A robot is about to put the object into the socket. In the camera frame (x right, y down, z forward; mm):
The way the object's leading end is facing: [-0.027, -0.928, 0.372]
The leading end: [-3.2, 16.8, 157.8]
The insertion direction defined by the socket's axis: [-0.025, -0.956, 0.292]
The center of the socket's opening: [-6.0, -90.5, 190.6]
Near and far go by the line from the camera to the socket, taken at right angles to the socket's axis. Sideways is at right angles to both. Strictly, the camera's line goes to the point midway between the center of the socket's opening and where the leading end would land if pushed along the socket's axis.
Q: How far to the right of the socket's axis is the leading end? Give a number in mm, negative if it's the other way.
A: 0

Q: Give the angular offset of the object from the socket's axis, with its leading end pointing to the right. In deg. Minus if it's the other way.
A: 0

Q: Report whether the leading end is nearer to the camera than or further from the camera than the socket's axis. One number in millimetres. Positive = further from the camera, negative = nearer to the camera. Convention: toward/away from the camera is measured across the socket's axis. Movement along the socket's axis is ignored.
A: 0
